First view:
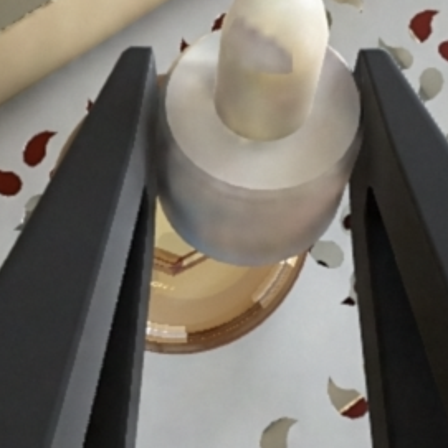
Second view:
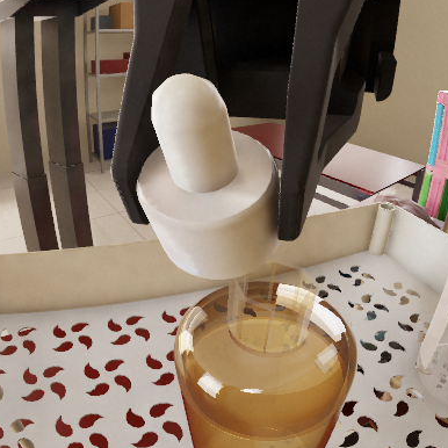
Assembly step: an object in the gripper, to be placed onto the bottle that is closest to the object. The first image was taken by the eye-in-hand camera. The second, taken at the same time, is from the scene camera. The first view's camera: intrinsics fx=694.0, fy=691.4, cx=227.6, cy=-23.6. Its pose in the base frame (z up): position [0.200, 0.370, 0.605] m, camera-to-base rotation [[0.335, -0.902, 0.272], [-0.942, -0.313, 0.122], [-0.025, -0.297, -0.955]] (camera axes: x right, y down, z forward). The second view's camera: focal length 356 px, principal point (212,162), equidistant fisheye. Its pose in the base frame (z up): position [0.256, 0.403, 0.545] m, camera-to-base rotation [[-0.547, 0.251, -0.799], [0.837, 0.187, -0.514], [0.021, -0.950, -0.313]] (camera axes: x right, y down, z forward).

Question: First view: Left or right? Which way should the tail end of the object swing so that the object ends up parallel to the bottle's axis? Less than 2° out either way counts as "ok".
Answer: ok
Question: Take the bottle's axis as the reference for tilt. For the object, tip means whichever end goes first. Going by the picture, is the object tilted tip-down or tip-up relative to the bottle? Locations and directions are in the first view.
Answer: tip-down
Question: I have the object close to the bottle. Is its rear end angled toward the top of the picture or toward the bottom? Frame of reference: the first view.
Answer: Top
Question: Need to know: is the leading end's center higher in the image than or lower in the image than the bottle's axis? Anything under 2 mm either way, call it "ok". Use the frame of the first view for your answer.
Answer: higher
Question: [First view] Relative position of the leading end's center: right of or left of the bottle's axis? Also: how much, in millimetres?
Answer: right, 11.7 mm
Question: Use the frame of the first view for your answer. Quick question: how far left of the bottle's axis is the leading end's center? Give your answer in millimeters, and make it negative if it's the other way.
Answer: -11.7
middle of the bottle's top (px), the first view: (171,203)
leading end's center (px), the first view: (249,171)
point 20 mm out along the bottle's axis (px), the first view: (154,206)
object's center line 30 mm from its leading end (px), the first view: (256,29)
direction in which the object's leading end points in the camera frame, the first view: [0.00, 0.67, 0.74]
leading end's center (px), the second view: (221,225)
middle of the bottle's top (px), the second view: (273,282)
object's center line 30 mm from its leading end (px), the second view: (202,94)
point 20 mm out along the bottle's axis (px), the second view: (283,202)
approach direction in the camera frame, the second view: [-0.02, 0.95, 0.31]
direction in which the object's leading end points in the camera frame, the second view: [0.10, 0.74, 0.67]
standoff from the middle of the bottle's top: 15.3 mm
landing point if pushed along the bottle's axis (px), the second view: (218,286)
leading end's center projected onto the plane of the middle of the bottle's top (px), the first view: (249,174)
